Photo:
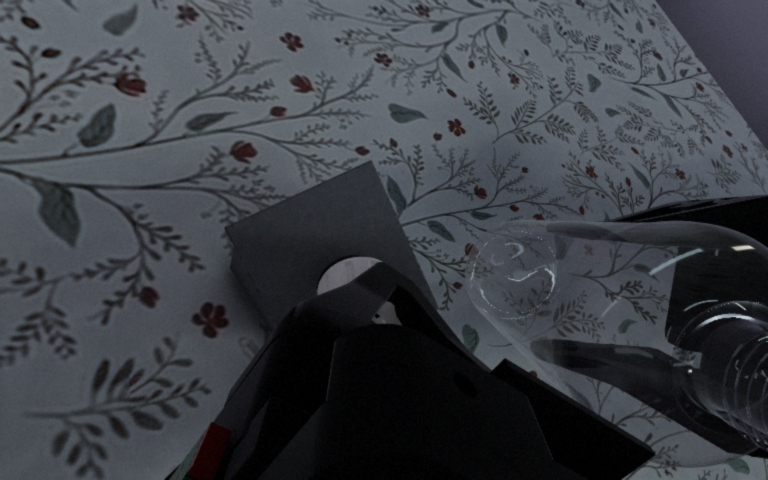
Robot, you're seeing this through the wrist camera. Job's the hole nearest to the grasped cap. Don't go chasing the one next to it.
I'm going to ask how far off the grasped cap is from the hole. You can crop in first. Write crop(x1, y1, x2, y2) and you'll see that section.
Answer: crop(260, 190, 410, 340)
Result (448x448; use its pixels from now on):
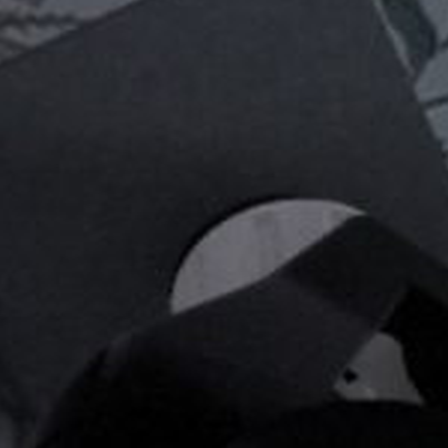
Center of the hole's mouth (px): (280, 304)
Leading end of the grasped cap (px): (295, 301)
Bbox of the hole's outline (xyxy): [168, 194, 389, 412]
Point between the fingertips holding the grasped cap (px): (321, 355)
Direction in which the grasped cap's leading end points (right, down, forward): [-0.15, -0.52, 0.84]
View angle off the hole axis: 13 degrees
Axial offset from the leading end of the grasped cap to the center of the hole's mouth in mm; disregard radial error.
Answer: Can't tell exactly when looking along the axis: roughly 14 to 32 mm. A look from the side would settle it.
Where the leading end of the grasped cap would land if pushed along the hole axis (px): (282, 270)
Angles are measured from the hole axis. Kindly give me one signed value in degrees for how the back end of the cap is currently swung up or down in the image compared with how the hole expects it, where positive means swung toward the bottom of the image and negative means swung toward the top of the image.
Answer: +26°
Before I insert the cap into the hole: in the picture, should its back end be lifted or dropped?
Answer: Lifted
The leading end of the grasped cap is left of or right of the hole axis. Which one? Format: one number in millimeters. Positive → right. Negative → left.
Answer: 0.4
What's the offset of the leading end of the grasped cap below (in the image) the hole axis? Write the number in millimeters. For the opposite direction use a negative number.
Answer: -4.4
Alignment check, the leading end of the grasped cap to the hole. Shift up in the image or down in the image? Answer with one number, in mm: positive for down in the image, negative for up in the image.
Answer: 4.4
